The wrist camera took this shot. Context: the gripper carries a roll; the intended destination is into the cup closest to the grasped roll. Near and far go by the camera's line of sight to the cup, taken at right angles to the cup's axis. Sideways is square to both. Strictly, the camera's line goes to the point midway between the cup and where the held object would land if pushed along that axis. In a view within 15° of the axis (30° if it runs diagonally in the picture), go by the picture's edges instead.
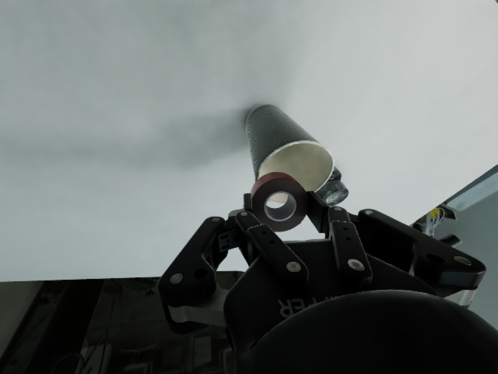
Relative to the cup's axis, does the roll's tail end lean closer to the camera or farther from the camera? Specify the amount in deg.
27° closer
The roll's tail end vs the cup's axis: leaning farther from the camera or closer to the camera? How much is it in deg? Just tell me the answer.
27° closer
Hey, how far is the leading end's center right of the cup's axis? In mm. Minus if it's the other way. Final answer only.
-27.4
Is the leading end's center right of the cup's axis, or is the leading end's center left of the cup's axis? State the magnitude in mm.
27.4 mm left
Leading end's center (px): (275, 197)
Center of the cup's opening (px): (294, 176)
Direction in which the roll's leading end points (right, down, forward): [-0.03, -0.30, 0.95]
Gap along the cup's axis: 18.0 mm
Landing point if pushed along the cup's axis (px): (270, 185)
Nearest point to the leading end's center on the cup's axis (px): (301, 187)
